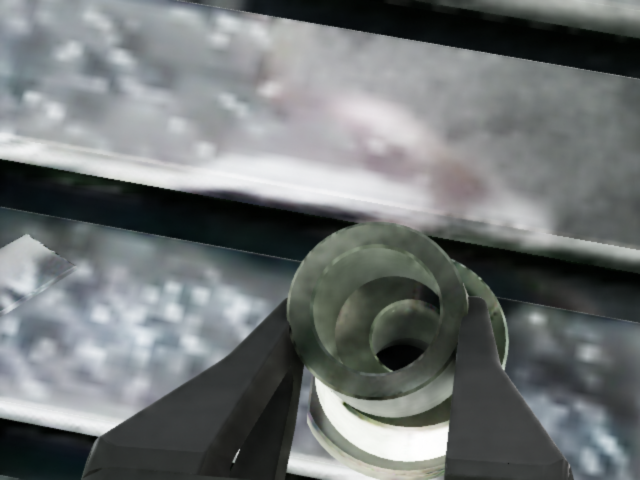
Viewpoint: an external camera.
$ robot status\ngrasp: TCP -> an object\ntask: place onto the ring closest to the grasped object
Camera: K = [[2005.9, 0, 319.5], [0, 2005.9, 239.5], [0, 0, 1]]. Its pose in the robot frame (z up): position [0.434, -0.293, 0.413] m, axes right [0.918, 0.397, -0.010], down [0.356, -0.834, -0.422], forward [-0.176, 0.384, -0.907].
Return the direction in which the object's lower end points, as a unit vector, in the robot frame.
[0.02, 0.27, -0.96]
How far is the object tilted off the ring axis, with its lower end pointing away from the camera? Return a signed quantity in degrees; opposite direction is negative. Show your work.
Lower end at [393, 334]
30 mm back along its center line: [377, 312]
If it were straight, that would be at [397, 274]
The difference has a component of 36.7 px toward the camera
At about 4.86 px/mm, that's 36.7 / 4.86 = 7.6 mm
Its back end leans asin(7.6 / 30) = 15° that way, so its lower end points away from the camera
Final answer: 15
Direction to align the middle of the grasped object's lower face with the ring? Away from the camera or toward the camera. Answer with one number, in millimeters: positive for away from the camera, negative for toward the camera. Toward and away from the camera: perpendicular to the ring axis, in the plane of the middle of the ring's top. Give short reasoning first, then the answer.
Lower end at [393, 334], ring at [411, 337]
Gap along the axis ≈ 6.9 mm
Pushed straight on, it lands at [393, 347]
Its miss has a component of 10.6 px toward the camera
Scale that way ≈ 4.5 px/mm
Offset = 10.6 / 4.5 = 2.4 mm
Final answer: 2.4
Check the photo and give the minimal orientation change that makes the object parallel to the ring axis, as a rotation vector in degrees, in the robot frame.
[-16, 1, 0]
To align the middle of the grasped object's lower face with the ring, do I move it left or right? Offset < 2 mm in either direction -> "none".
Right
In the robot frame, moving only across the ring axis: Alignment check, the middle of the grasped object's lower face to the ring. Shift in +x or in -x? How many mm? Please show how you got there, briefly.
Move right ≈ 3.6 mm, along [0.95, 0.32, 0.00]
Move away from the camera ≈ 2.3 mm, along [-0.32, 0.95, 0.00]
x: 3.6 × 0.95 + 2.3 × -0.32 = 2.7 mm
Final answer: +x, 2.7 mm
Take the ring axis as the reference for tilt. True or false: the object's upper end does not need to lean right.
false
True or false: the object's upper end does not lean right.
true
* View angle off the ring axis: 22 deg
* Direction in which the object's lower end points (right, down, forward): [0.14, 0.19, 0.97]
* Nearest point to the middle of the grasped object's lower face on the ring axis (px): [412, 325]
